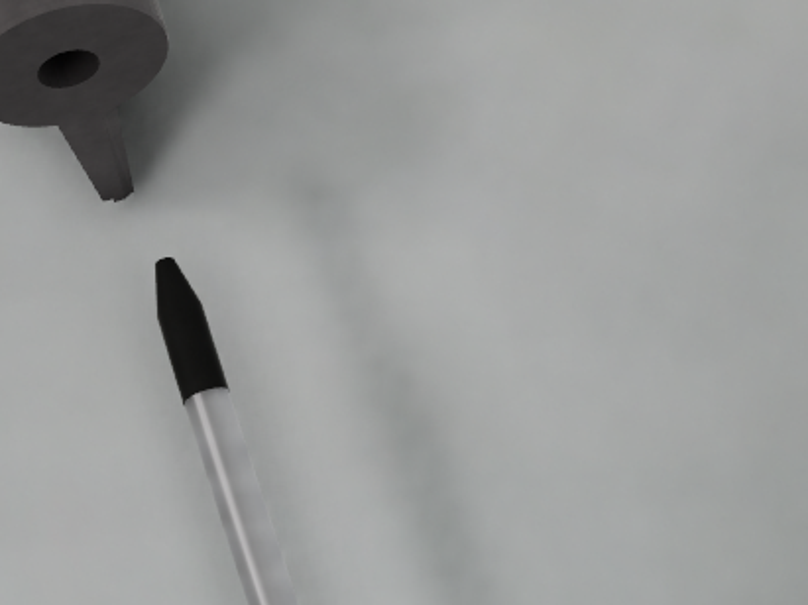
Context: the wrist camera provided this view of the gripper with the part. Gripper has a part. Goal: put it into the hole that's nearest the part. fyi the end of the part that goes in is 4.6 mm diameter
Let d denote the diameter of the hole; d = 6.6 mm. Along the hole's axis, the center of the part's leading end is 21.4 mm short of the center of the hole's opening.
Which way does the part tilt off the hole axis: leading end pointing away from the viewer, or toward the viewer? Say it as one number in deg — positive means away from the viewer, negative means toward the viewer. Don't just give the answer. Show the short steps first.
If it were straight, the part would be seen about 67° from end-on
It's seen about 66° from end-on
Its tail end leans 67 - 66 = 1° toward the viewer, so its leading end points away from the viewer
=> 1

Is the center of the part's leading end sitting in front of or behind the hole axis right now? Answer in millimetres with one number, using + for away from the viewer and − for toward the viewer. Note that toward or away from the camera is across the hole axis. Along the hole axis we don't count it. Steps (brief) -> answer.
Leading end at (163,257), hole at (68,69)
Gap along the axis ≈ 21.4 mm
Pushed straight in, it lands at (111,81)
Its miss has a component of 23.5 px away from the viewer
Scale that way ≈ 5.16 px/mm
Offset = 23.5 / 5.16 = 4.6 mm
=> 4.6
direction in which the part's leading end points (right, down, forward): [-0.32, -0.90, 0.28]
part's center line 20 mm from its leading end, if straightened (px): (221,447)
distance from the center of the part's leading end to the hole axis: 6.1 mm
